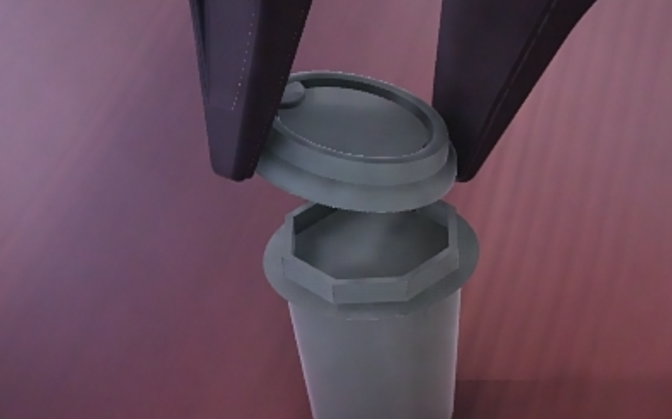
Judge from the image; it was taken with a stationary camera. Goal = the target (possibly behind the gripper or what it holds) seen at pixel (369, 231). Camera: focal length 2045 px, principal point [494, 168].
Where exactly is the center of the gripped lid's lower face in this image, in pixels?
[345, 154]
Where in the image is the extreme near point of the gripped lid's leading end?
[351, 211]
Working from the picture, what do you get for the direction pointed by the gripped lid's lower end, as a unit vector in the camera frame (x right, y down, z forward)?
[-0.22, 0.86, 0.45]
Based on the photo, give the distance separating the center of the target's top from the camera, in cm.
33.5 cm
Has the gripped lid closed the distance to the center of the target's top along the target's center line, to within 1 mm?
No
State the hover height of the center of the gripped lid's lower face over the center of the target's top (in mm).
14.0 mm
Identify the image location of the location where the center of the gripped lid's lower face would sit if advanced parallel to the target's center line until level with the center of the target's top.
[351, 225]
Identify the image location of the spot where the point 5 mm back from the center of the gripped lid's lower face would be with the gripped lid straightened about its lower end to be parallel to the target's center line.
[343, 128]
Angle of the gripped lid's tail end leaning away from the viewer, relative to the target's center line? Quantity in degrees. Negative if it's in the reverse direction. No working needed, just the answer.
+4
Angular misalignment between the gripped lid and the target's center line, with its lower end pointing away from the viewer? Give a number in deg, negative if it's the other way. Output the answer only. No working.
-4
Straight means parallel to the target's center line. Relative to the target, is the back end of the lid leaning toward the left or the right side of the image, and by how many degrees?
Toward the right side, 15 degrees
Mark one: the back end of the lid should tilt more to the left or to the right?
left
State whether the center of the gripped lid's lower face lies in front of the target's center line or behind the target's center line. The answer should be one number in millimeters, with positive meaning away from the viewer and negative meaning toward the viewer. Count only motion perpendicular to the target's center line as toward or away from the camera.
+2.1
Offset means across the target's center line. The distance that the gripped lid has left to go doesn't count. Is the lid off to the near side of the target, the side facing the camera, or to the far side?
far
